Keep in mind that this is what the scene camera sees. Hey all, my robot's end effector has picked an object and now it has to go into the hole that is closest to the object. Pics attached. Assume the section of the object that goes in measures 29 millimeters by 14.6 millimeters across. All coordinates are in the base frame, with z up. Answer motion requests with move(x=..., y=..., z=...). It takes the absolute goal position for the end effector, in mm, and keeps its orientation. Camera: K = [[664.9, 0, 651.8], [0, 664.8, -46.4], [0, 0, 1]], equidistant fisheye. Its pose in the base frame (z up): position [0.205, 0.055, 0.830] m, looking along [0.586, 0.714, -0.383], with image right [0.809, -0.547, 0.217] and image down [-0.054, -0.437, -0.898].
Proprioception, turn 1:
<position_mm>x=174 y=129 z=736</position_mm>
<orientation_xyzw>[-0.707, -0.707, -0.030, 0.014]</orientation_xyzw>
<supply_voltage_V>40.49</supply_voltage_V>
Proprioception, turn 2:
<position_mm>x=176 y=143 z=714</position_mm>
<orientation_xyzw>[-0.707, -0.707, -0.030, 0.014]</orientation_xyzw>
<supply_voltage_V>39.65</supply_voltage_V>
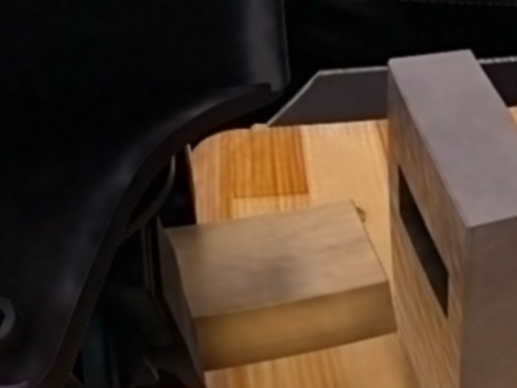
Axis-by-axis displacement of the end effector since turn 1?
x=2 y=14 z=-22
